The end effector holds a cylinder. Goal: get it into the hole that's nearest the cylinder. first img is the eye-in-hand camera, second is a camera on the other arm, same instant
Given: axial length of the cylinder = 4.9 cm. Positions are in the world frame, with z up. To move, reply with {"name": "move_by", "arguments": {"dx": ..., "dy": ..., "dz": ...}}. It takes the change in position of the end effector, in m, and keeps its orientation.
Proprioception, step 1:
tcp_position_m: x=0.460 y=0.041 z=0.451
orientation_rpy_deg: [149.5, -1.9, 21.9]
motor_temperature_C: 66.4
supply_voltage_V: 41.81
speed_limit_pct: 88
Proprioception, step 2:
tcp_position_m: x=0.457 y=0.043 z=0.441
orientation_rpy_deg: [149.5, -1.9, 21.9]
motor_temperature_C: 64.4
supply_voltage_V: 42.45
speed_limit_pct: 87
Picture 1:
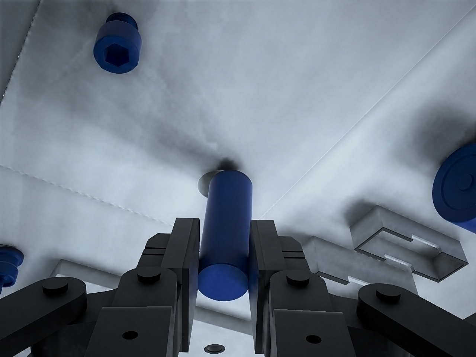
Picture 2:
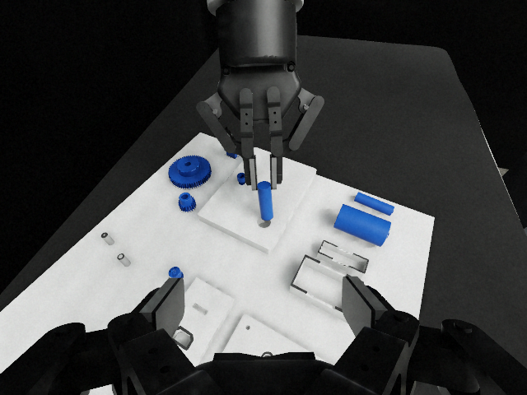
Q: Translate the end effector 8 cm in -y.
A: {"name": "move_by", "arguments": {"dx": 0.000, "dy": -0.080, "dz": 0.000}}
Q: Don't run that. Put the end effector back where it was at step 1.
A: {"name": "move_by", "arguments": {"dx": 0.003, "dy": -0.002, "dz": 0.010}}
